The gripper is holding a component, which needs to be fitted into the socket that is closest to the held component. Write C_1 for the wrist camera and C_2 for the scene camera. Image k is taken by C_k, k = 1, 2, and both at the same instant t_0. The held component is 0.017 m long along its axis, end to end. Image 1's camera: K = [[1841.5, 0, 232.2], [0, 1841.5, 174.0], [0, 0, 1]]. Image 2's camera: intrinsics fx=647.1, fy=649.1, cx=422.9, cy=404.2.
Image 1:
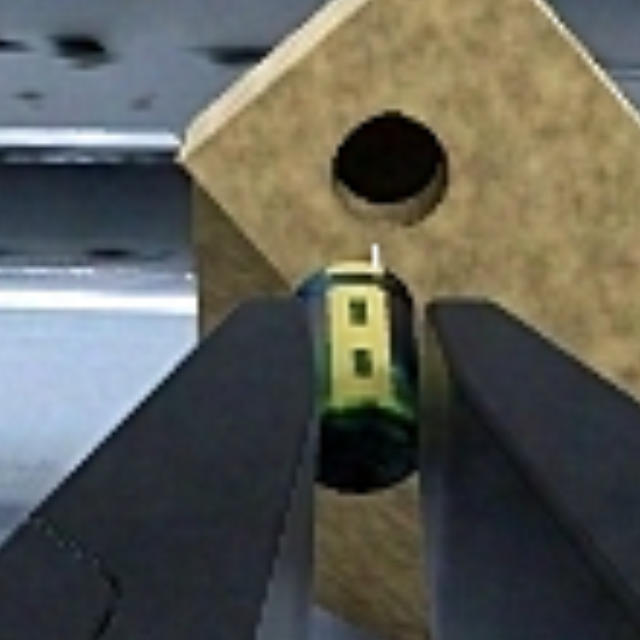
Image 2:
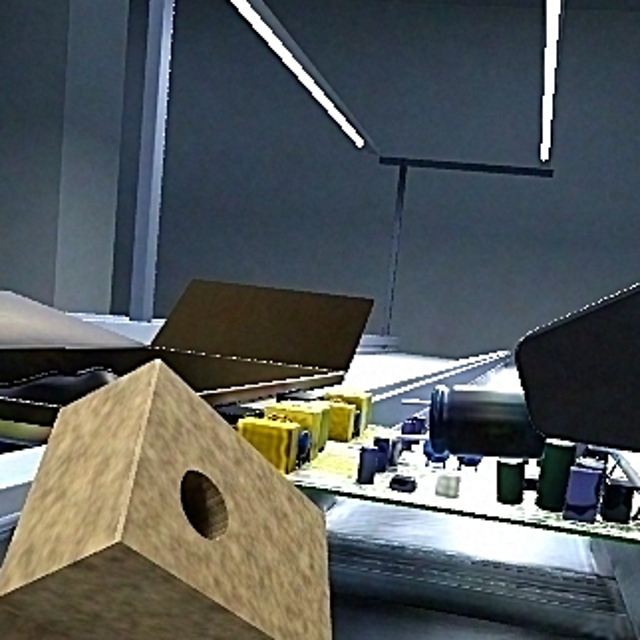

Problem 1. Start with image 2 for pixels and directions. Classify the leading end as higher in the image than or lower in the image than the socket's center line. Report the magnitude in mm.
lower, 0.4 mm
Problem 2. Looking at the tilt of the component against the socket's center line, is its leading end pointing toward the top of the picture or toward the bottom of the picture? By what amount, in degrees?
up, 26°
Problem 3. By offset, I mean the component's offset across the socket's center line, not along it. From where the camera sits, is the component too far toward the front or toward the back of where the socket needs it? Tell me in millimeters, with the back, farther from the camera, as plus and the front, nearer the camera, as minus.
-4.0 mm
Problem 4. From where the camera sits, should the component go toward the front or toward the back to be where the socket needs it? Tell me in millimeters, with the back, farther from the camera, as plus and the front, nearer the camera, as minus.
+4.0 mm
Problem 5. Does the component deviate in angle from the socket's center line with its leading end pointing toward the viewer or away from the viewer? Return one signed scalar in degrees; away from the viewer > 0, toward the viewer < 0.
-3
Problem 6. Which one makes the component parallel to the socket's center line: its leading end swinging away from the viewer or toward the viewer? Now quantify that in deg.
away, 3°
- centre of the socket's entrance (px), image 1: (390, 172)
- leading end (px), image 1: (349, 266)
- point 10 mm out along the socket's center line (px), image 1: (395, 197)
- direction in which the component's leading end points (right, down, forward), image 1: [0.01, -0.61, 0.79]
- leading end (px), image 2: (398, 419)
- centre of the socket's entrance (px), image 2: (204, 504)
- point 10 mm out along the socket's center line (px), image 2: (266, 476)
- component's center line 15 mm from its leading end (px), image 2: (524, 423)
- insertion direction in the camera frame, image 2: [-0.89, 0.41, 0.20]
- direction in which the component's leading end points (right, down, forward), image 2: [-0.99, -0.03, 0.14]
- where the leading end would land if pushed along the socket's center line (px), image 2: (190, 514)
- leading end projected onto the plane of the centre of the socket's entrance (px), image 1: (343, 174)
